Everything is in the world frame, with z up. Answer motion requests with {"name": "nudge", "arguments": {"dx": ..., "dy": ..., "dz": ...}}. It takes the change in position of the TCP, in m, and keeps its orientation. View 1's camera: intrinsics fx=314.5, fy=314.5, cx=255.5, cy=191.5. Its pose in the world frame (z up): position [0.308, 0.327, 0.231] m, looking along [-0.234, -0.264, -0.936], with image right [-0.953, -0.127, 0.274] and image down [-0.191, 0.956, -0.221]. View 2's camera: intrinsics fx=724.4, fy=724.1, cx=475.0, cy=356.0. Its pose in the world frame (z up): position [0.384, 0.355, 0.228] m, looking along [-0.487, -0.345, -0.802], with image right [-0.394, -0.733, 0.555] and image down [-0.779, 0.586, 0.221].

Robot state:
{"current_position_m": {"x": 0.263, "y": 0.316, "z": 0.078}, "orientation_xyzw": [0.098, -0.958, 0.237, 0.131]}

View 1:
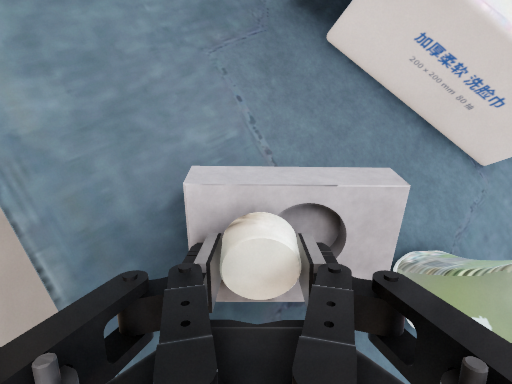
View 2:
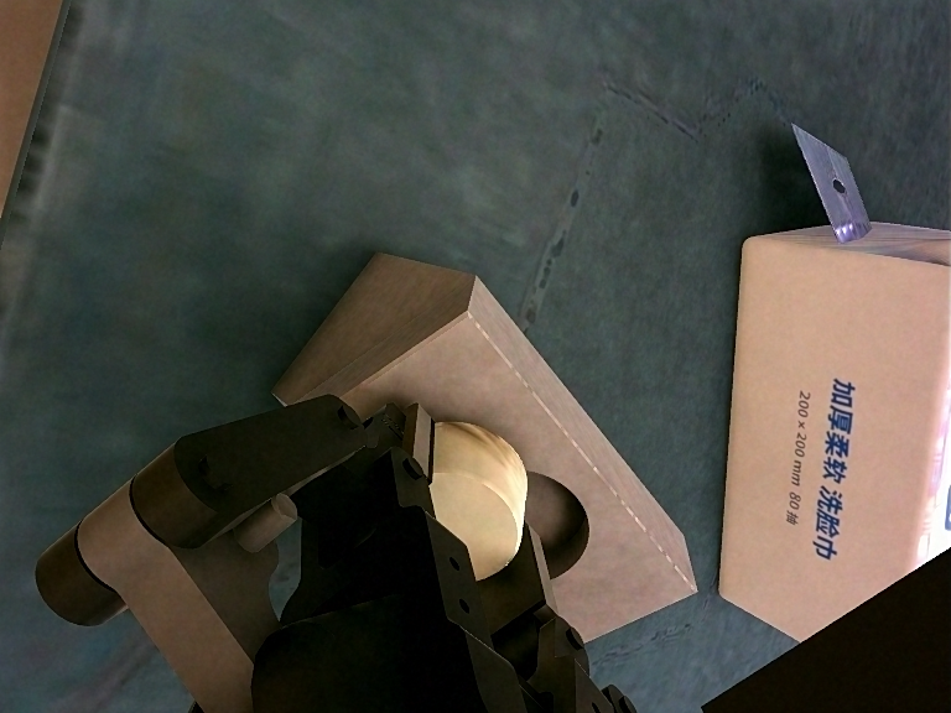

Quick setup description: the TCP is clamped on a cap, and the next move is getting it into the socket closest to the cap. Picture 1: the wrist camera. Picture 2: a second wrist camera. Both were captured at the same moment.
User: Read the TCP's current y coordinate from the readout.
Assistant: 0.316
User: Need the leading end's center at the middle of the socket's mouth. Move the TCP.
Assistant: {"name": "nudge", "arguments": {"dx": -0.023, "dy": -0.006, "dz": 0.005}}
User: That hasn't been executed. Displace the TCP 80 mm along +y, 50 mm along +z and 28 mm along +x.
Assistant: {"name": "nudge", "arguments": {"dx": 0.028, "dy": 0.080, "dz": 0.050}}
